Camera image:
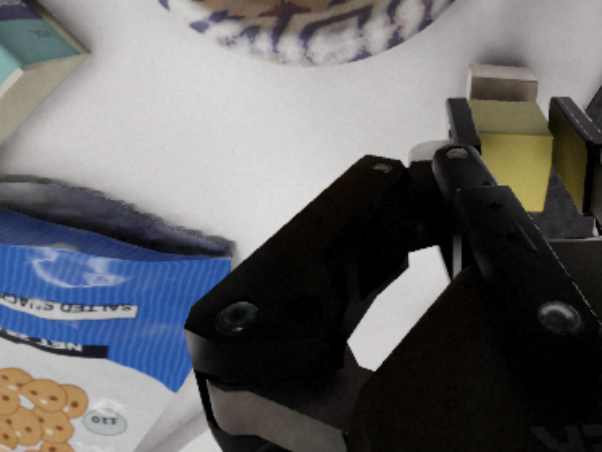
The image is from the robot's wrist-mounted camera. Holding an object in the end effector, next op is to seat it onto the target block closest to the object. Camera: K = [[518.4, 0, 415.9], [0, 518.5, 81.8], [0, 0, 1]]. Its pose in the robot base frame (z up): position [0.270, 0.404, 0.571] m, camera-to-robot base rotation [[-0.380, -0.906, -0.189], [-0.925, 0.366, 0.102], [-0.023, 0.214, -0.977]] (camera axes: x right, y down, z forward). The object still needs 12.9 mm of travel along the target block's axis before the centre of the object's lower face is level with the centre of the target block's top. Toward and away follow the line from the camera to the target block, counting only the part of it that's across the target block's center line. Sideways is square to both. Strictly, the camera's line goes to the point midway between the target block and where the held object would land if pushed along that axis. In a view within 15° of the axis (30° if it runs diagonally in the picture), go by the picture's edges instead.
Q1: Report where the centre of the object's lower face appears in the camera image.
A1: (494, 135)

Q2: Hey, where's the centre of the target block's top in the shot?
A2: (502, 105)

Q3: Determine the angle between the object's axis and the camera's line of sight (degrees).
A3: 28

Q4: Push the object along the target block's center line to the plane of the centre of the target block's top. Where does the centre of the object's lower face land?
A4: (490, 125)

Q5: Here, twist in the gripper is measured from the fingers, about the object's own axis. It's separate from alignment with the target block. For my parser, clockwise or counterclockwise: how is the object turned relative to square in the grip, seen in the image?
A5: clockwise

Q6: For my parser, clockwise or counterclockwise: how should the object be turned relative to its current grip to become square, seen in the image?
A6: counterclockwise

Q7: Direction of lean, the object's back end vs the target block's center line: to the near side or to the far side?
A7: Far side

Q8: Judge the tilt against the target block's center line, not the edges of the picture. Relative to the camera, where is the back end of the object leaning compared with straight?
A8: Away from the camera

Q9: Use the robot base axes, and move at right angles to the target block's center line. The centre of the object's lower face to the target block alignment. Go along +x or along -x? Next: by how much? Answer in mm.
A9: 6.2 mm +x

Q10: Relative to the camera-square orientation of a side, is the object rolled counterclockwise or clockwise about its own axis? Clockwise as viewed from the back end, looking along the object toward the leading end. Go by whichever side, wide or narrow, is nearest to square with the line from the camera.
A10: Clockwise

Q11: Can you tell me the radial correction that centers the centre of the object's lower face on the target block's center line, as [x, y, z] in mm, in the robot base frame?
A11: [6.2, -7.5, 0.0]

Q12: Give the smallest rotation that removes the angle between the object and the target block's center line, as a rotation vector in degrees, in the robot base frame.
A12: [0, 8, 0]

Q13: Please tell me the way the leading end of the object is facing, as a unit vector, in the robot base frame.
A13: [0.14, 0.00, -0.99]

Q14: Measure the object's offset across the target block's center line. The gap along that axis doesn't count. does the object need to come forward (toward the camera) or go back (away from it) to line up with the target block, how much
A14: forward, 5.8 mm

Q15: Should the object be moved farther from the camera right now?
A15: No

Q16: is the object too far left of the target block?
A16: yes
